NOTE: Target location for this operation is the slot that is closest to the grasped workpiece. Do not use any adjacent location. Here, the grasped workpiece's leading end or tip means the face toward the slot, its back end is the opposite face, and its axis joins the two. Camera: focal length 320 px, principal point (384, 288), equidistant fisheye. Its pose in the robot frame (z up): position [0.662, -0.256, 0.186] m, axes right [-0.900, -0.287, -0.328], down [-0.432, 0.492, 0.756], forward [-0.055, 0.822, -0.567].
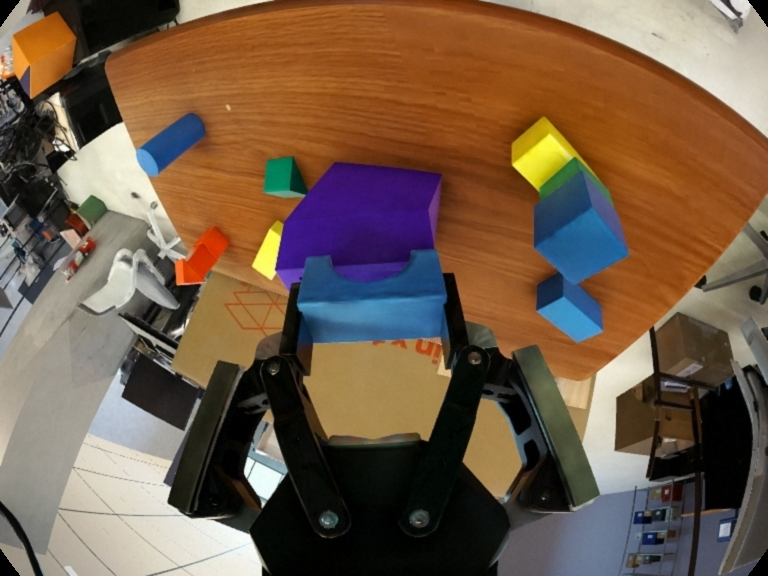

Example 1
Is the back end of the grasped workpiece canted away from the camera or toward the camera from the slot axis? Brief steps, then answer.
Leading end at (373, 274)
20 mm back along its center line: (373, 306)
If it were straight, that would be at (374, 311)
The difference has a component of 4.4 px toward the camera
At about 1.01 px/mm, that's 4.4 / 1.01 = 4.4 mm
Its back end leans asin(4.4 / 20) = 13° that way, so its leading end points away from the camera
Final answer: Toward
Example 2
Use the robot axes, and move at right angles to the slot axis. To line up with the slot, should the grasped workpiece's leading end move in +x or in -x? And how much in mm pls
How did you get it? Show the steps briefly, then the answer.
Move right ≈ -8.4 mm, along [-0.90, -0.24, -0.36]
Move away from the camera ≈ 28.9 mm, along [-0.22, 0.97, -0.09]
x: -8.4 × -0.9 + 28.9 × -0.22 = 1.2 mm
Final answer: 1.2 mm +x
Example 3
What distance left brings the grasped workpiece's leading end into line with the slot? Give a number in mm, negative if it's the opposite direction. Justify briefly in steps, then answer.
Leading end at (373, 274), slot at (357, 287)
Gap along the axis ≈ 9.6 mm
Pushed straight in, it lands at (373, 258)
Its miss has a component of 15.7 px right
Scale that way ≈ 1.86 px/mm
Offset = 15.7 / 1.86 = 8.4 mm
Final answer: 8.4
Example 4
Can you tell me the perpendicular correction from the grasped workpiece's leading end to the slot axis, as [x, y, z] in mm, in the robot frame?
[1.2, 30.1, 0.5]
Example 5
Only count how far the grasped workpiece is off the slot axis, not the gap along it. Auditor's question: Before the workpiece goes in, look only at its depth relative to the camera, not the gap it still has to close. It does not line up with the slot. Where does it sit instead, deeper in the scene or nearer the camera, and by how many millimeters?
Nearer the camera, 28.9 mm
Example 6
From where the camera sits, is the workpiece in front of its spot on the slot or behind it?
in front
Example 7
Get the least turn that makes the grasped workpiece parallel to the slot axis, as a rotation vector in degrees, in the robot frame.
[-11, -4, -5]
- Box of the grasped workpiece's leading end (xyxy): [306, 248, 437, 297]
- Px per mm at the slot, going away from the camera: 0.9
